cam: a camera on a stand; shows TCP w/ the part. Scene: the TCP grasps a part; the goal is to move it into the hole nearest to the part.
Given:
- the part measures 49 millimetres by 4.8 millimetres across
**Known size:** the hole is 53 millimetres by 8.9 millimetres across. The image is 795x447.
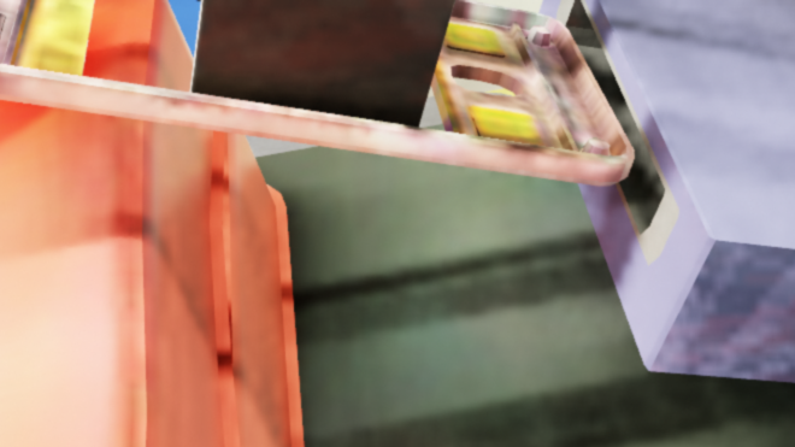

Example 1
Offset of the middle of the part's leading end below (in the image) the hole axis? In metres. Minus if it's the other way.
-0.001
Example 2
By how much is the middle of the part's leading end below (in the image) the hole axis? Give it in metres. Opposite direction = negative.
-0.001
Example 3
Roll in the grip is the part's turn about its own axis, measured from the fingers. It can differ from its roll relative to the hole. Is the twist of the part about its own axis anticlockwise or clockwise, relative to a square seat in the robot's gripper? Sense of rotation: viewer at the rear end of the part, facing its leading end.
anticlockwise
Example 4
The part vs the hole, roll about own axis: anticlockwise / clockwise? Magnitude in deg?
anticlockwise, 6°
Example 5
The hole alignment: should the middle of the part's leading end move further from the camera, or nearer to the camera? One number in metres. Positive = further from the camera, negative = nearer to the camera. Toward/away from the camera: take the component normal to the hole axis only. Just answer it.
-0.002
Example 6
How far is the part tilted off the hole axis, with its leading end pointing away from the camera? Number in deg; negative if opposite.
-1
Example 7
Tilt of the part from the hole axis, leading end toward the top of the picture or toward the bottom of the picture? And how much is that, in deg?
down, 1°
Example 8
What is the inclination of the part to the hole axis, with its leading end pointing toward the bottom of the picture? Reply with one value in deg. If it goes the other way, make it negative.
1
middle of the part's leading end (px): (595, 97)
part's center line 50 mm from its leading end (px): (269, 43)
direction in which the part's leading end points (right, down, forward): [0.95, 0.12, 0.28]
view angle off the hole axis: 68°
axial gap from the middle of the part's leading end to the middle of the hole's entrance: 0.001 m
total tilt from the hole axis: 1°
